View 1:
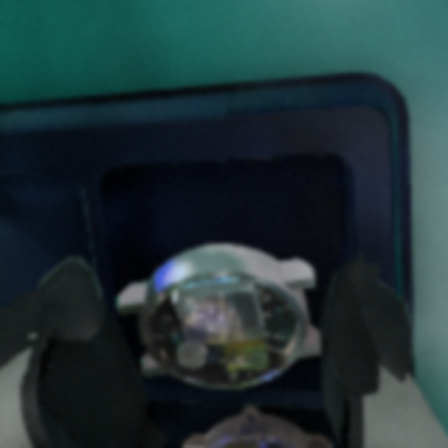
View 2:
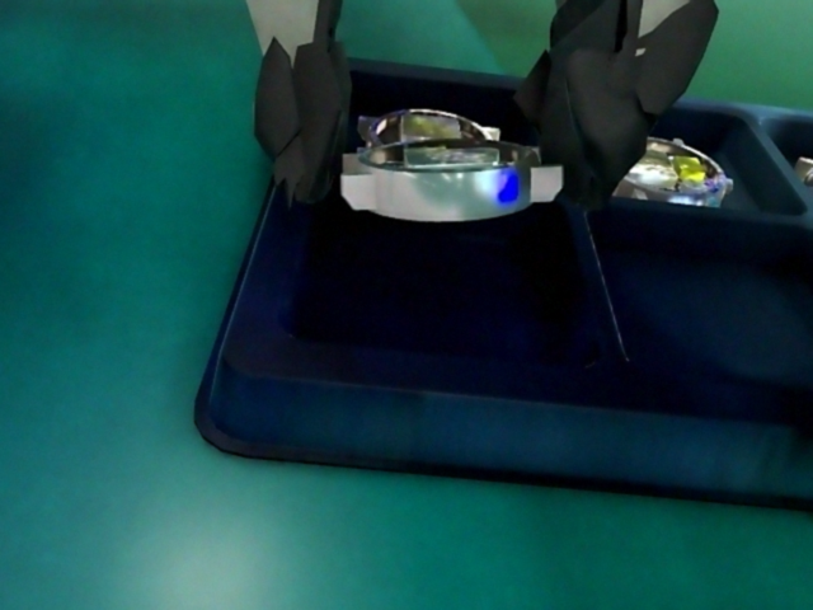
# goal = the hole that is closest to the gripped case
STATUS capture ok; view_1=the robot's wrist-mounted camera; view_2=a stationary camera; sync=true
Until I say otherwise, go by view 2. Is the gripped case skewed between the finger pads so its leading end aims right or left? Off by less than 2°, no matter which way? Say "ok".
Right
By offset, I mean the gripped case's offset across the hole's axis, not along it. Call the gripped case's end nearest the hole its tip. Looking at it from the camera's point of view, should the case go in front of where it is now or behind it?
behind
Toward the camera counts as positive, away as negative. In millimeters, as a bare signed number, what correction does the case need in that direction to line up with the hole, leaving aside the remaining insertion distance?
-1
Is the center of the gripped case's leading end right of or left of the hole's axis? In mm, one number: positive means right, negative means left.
0
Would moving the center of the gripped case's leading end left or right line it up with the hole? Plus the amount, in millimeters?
0 mm
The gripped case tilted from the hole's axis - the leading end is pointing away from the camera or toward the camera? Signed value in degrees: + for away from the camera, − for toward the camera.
-16
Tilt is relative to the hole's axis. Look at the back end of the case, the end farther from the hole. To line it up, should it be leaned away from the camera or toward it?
Toward it
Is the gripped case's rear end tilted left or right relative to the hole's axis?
Left
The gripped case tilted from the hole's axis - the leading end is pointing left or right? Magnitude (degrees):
Right, 9°
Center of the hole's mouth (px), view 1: [229, 280]
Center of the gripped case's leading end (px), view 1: [222, 302]
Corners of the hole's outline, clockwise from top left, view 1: [97, 167], [351, 152], [361, 393], [130, 384]
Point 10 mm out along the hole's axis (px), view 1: [223, 298]
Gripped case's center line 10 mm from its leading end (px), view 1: [223, 335]
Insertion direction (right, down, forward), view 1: [0.23, -0.26, 0.94]
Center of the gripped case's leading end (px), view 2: [447, 201]
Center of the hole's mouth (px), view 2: [440, 257]
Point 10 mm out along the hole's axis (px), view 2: [446, 218]
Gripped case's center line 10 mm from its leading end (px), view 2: [446, 152]
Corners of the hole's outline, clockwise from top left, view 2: [316, 172], [562, 199], [604, 369], [274, 336]
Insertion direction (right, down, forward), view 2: [-0.11, 0.78, 0.61]
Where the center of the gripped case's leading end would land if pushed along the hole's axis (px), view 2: [437, 260]
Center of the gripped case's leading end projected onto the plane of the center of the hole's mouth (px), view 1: [231, 275]
